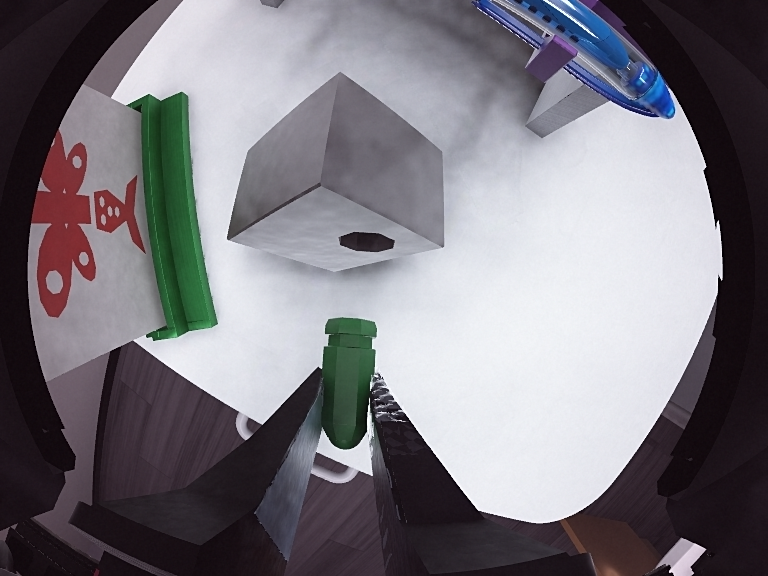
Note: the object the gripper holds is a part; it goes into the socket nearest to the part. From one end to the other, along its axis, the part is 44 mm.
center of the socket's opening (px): [366, 242]
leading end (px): [352, 321]
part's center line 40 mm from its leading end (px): [345, 438]
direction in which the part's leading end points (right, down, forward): [0.05, -0.97, 0.24]
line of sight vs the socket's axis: 70 degrees
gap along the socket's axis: 25 mm
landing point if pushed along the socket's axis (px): [357, 250]
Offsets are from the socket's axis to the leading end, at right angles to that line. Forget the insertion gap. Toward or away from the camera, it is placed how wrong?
Too far away from the camera
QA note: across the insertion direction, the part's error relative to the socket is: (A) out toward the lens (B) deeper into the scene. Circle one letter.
B
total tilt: 1 degree
